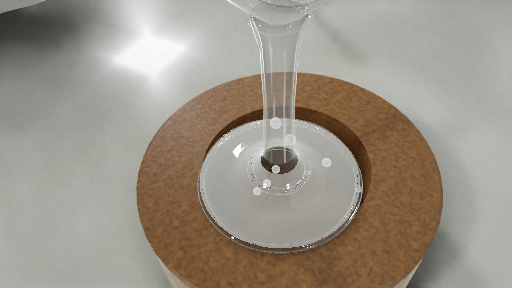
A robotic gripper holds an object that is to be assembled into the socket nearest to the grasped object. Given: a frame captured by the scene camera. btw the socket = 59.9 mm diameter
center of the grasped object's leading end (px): (279, 179)
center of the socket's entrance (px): (285, 163)
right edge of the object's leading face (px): (361, 180)
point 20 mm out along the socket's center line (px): (285, 123)
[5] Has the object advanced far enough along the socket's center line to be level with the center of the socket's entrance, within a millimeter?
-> yes
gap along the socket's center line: 0.3 mm
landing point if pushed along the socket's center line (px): (279, 180)
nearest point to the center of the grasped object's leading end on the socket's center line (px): (285, 162)
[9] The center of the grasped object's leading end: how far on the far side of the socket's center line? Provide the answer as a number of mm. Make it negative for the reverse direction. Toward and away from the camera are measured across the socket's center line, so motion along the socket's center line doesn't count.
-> -7.5
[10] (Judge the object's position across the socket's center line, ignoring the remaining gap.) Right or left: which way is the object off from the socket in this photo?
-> It's off to the left.
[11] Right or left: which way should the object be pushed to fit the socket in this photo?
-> It should be pushed to the right.
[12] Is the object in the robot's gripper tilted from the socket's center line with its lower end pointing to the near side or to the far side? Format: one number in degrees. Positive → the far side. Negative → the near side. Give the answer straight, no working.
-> 0
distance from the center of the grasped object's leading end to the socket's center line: 7.8 mm
